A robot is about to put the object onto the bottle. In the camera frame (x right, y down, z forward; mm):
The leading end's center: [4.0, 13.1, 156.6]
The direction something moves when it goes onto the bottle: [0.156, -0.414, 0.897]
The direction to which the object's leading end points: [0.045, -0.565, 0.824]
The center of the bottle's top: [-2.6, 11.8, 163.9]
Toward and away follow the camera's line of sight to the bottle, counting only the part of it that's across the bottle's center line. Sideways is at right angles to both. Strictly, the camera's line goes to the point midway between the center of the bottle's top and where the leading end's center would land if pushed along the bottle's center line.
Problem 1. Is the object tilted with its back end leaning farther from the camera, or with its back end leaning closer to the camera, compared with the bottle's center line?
Farther

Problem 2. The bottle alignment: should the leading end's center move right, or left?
Left

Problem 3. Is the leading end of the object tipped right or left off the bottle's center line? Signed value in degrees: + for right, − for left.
-9

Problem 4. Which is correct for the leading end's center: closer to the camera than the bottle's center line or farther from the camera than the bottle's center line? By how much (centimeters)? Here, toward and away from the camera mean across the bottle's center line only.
Closer, 0.38 cm
